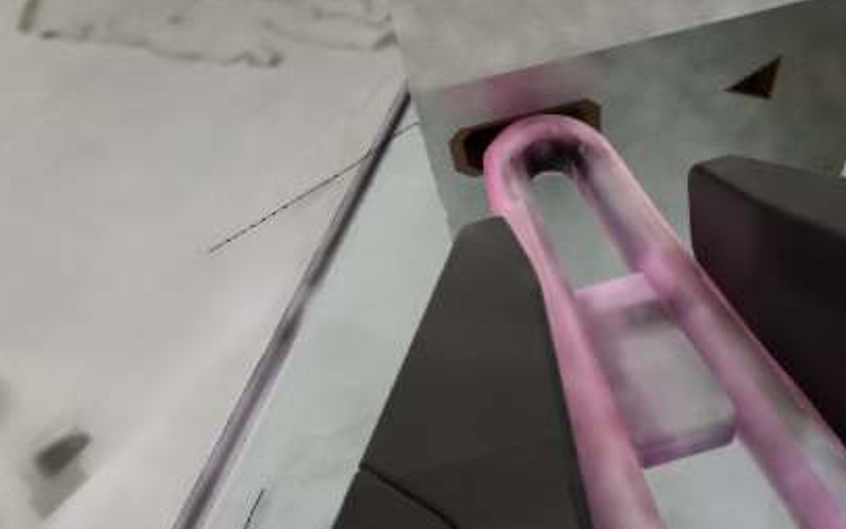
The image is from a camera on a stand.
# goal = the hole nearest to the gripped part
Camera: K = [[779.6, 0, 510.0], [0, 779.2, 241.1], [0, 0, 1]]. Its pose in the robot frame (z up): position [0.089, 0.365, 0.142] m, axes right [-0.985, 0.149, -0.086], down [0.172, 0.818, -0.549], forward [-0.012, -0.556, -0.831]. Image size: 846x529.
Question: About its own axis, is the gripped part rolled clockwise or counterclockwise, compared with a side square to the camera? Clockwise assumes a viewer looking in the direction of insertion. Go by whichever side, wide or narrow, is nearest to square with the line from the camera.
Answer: Clockwise

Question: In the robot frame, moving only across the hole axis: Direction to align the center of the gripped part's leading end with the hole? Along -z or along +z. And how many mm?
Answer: 2 mm -z

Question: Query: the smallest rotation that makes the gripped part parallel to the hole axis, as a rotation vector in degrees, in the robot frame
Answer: [-20, -2, -1]

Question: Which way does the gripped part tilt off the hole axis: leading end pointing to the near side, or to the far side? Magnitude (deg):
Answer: 20 deg to the far side

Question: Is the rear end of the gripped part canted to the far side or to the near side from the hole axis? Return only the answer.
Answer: Near side

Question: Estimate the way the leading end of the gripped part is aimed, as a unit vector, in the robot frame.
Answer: [0.10, -0.93, -0.34]

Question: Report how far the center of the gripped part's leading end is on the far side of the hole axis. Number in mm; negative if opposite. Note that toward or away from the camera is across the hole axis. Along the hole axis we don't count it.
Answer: -2

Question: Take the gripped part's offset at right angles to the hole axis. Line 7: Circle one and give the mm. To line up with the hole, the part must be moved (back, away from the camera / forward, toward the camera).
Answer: Back, away from the camera, 2 mm

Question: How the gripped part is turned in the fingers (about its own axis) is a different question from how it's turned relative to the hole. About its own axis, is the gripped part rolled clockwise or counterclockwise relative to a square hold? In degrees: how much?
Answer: 1 deg counterclockwise
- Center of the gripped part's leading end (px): (531,137)
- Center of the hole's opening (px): (527,139)
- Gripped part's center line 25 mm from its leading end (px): (583,240)
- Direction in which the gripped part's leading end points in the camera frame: [-0.21, -0.56, 0.80]
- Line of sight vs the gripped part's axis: 30 deg
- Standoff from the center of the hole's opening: 1 mm
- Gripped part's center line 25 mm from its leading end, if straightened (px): (584,291)
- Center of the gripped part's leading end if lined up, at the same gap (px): (529,146)
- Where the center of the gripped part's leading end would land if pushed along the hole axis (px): (528,130)
